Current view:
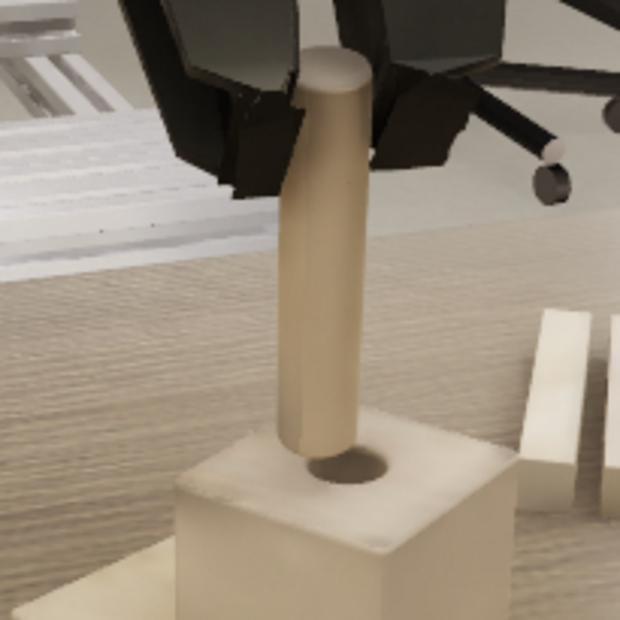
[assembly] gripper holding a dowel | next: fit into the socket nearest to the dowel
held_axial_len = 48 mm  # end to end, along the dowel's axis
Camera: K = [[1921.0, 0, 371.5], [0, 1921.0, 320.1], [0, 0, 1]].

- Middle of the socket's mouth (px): [347, 463]
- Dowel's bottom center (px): [317, 434]
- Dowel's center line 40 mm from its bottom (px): [325, 132]
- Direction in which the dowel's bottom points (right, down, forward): [-0.04, 0.80, 0.59]
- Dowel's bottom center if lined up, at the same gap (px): [347, 420]
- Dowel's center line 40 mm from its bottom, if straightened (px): [322, 95]
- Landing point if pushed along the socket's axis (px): [316, 477]
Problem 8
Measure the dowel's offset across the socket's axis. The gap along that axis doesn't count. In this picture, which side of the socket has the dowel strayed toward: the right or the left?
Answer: It has strayed toward the left.
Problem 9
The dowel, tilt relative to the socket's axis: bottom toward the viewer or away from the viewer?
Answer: Away
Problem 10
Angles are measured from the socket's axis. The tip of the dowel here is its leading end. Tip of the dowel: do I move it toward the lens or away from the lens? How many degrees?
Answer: Toward the lens, 13.4°
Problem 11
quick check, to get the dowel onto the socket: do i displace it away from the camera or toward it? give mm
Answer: away from the camera, 3.6 mm
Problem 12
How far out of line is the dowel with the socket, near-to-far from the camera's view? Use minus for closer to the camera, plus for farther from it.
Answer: -3.6 mm
